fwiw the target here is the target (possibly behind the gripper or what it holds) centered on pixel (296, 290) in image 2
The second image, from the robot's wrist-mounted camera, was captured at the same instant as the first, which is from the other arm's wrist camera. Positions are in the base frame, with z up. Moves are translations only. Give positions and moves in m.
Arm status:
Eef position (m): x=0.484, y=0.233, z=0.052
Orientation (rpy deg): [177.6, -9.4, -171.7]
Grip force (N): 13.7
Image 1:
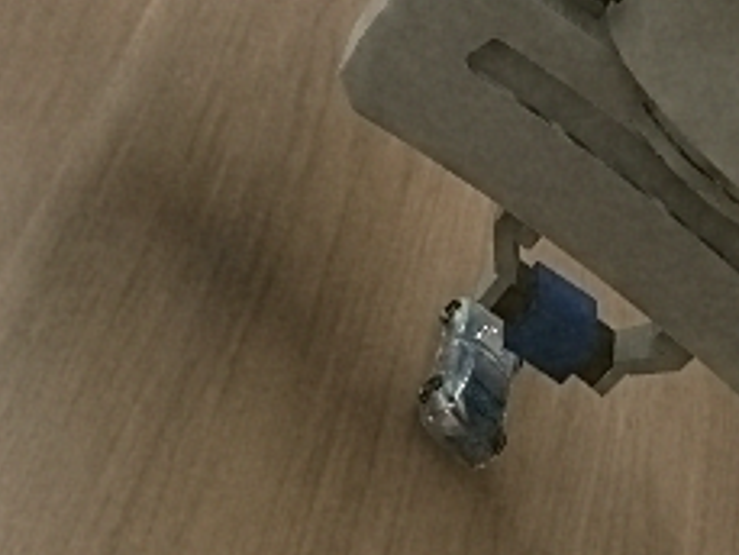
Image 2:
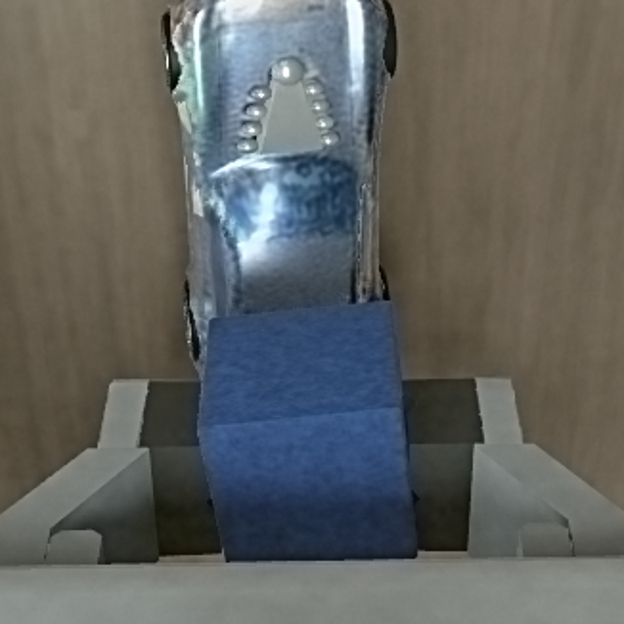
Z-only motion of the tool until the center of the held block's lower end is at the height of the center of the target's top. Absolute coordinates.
x=0.484, y=0.233, z=0.026

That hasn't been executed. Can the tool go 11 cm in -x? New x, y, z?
x=0.374, y=0.233, z=0.052
